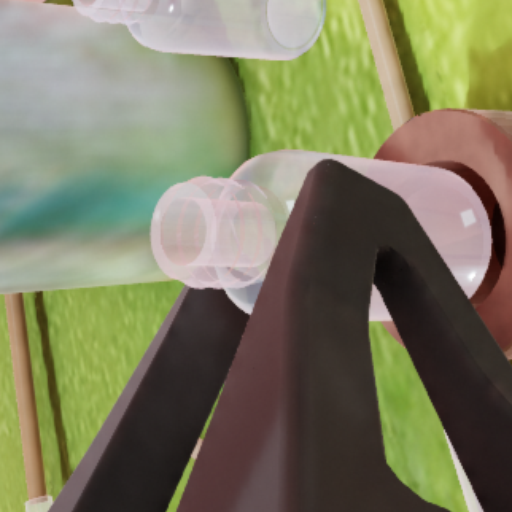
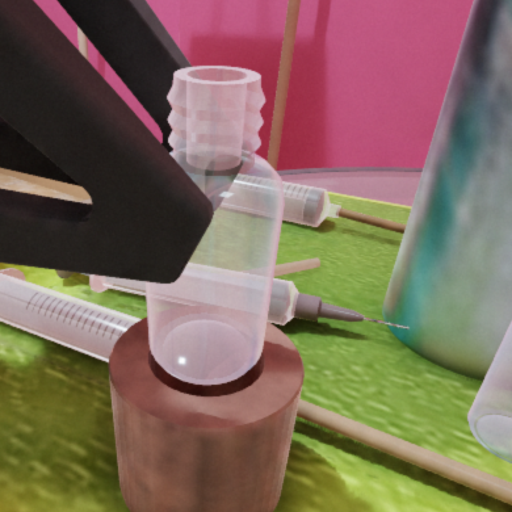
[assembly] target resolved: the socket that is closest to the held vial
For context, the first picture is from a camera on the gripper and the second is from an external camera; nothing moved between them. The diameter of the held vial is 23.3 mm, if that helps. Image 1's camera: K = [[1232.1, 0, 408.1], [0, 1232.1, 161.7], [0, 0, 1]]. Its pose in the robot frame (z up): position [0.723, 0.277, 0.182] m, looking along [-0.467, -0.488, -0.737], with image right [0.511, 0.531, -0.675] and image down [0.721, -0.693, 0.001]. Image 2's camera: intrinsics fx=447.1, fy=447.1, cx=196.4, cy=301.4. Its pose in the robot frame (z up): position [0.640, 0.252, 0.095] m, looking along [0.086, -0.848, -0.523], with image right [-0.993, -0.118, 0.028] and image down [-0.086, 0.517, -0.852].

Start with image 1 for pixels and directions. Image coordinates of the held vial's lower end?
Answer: (435, 242)
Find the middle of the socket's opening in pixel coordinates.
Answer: (444, 238)
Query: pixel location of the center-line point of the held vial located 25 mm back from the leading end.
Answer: (329, 237)
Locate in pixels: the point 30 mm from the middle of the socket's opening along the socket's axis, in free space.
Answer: (302, 248)
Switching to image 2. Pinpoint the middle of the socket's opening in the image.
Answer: (206, 355)
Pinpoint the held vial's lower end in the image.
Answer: (205, 347)
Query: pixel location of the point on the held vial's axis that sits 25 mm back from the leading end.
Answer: (210, 243)
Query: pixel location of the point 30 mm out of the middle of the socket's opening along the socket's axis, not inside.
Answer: (213, 220)
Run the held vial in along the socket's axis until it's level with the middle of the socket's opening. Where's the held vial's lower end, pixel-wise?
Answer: (205, 353)
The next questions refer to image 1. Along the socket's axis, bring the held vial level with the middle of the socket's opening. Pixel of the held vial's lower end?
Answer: (442, 242)
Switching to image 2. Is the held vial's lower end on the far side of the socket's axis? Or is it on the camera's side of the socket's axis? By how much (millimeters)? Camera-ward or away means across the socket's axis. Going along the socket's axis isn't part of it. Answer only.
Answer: 0.7 mm to the far side
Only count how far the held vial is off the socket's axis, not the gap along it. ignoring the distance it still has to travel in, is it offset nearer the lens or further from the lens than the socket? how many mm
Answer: further from the lens, 0.7 mm
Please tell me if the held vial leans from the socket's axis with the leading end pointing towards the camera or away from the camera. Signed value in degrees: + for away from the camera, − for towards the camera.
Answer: 6.5
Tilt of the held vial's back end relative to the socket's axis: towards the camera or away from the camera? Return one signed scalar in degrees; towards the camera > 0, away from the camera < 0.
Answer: 6.5
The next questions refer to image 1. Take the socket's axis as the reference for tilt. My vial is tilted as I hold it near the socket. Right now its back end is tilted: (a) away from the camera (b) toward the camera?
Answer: b
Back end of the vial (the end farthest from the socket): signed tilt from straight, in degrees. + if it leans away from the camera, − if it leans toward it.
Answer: -5.0°
